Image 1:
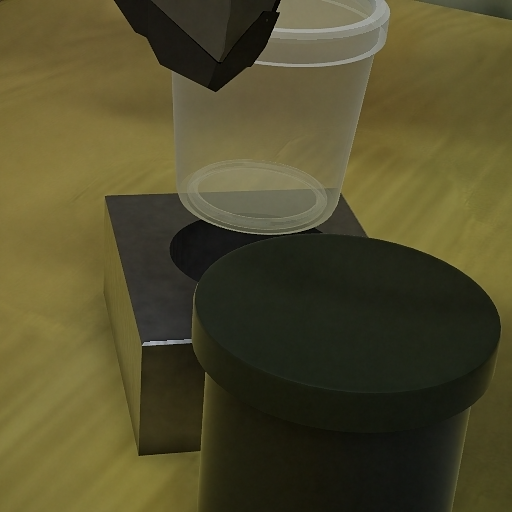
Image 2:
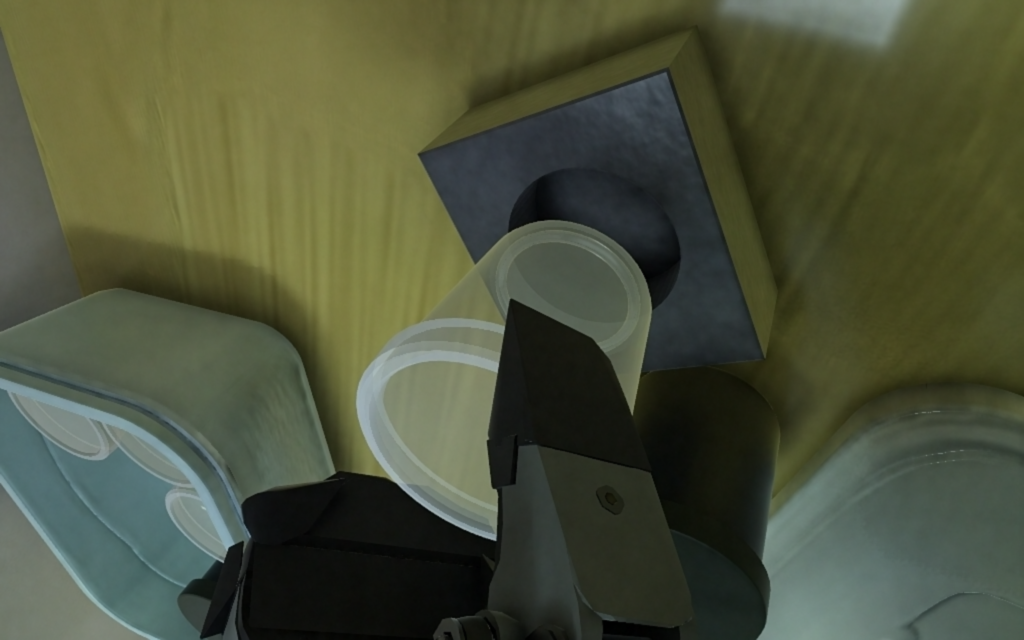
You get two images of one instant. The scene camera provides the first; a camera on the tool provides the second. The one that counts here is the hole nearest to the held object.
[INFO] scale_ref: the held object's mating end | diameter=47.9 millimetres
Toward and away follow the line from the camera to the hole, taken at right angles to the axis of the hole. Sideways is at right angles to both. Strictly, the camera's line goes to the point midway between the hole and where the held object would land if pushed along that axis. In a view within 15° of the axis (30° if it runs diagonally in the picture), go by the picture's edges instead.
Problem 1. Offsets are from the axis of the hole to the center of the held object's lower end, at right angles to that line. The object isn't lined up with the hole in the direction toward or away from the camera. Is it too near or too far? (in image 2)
Too far

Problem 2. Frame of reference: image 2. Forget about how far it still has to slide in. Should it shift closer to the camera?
Yes

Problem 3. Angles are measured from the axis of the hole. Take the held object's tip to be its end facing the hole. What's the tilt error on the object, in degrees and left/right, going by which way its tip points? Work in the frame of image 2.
2° left

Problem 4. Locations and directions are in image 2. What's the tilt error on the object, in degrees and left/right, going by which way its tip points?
2° left
